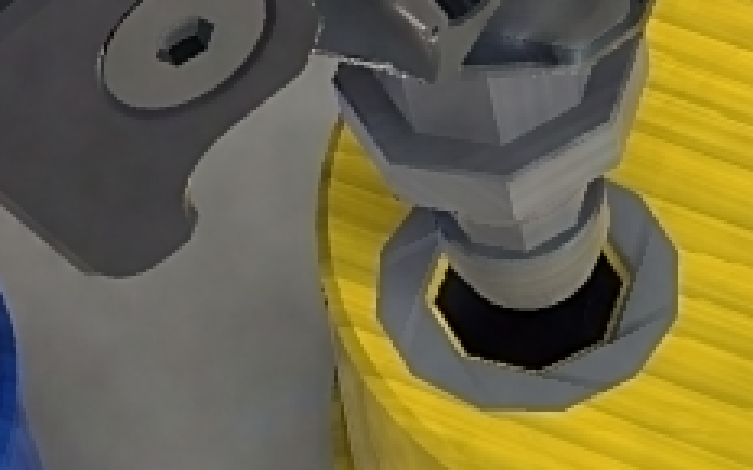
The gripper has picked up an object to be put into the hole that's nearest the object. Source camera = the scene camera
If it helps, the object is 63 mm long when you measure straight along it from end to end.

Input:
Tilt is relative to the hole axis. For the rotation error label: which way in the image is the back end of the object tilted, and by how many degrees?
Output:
Left, 4.1°

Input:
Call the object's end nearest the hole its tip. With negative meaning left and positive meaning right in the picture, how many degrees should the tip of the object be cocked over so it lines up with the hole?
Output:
-4.1°

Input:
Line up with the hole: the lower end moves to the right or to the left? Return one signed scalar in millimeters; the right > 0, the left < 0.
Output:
-0.4

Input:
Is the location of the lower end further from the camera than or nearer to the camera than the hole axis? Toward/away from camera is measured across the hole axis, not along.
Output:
nearer

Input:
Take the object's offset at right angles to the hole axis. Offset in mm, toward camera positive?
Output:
1.8 mm

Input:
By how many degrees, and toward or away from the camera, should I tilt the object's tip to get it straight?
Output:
1.9 degrees, toward the camera.

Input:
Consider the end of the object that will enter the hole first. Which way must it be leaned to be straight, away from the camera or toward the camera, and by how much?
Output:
Toward the camera, 1.9°

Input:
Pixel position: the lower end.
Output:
(530, 254)

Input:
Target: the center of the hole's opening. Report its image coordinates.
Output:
(527, 285)

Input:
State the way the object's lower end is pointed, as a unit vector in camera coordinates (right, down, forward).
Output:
[0.11, 0.45, 0.88]

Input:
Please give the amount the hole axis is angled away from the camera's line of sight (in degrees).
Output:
35.1 degrees

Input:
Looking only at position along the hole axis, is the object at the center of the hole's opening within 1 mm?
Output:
no

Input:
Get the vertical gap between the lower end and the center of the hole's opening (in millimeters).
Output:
6.3 mm

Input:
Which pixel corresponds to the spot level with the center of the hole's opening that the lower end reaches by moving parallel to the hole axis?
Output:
(534, 304)

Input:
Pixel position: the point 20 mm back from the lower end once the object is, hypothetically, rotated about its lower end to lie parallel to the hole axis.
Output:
(516, 77)
